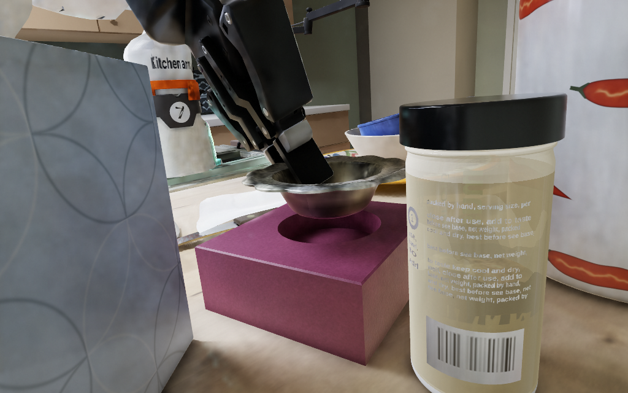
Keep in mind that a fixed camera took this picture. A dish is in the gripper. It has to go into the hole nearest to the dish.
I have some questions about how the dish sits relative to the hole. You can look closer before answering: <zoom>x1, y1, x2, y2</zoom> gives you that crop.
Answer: <zoom>270, 140, 470, 340</zoom>
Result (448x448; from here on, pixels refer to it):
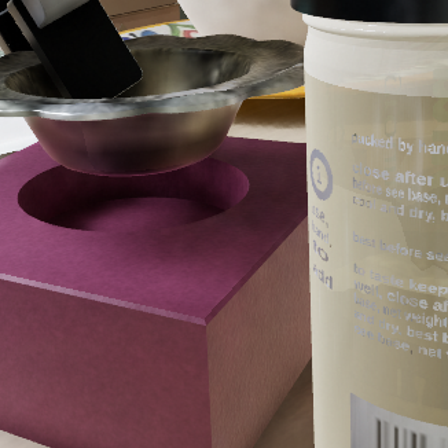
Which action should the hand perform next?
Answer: Shift the dish 5 mm away from the camera. Then push it straight in.
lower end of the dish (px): (135, 155)
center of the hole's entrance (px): (132, 186)
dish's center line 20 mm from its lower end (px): (129, 79)
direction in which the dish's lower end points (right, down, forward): [0.08, 0.96, 0.25]
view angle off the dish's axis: 73°
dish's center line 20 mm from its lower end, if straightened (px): (130, 79)
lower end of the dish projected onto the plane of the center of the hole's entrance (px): (138, 192)
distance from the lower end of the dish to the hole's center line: 5 mm
